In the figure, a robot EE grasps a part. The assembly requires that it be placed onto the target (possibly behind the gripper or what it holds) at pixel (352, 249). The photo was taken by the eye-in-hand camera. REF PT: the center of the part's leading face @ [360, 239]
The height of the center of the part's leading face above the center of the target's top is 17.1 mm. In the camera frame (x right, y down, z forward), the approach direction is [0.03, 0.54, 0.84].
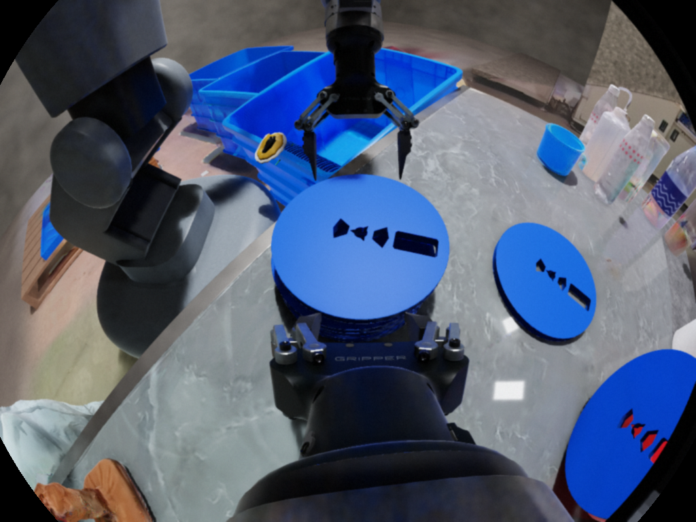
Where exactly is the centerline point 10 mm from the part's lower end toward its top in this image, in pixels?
[360, 233]

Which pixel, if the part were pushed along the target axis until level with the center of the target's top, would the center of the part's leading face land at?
[360, 249]

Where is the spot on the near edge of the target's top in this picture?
[352, 330]

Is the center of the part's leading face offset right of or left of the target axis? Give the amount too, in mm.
right, 8.0 mm

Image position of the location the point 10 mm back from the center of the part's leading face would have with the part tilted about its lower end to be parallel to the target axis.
[360, 233]

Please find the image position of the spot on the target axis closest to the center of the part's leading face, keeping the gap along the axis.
[352, 239]

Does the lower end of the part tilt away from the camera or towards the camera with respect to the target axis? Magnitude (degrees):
away, 1 degree

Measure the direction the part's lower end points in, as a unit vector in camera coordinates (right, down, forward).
[0.03, 0.53, 0.85]

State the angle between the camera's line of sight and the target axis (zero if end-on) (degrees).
35 degrees
